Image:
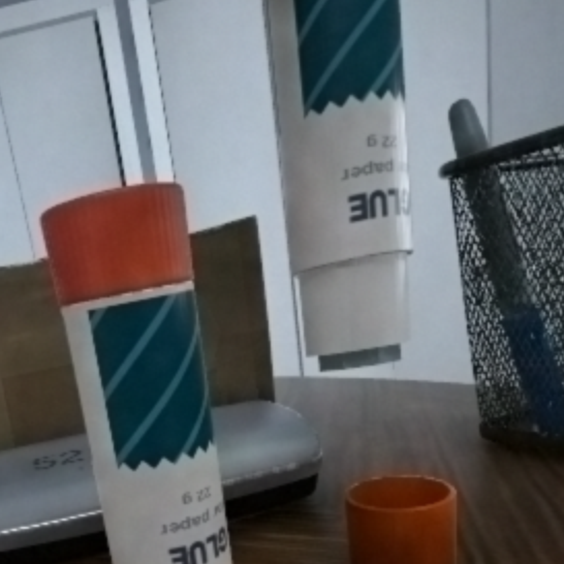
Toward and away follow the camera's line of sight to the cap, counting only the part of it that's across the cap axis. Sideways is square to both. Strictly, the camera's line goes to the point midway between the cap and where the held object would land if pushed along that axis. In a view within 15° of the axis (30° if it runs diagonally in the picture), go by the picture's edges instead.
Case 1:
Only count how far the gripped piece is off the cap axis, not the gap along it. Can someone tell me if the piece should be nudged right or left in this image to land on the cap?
It should be nudged right.
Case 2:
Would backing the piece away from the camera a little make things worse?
No
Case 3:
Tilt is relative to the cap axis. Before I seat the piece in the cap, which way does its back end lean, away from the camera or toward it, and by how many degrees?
Away from the camera, by 6 degrees.
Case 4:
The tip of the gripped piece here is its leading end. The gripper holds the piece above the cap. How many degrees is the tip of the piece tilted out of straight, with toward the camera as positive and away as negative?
+6°
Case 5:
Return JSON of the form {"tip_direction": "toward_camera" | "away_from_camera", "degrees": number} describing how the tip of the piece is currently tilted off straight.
{"tip_direction": "toward_camera", "degrees": 6}
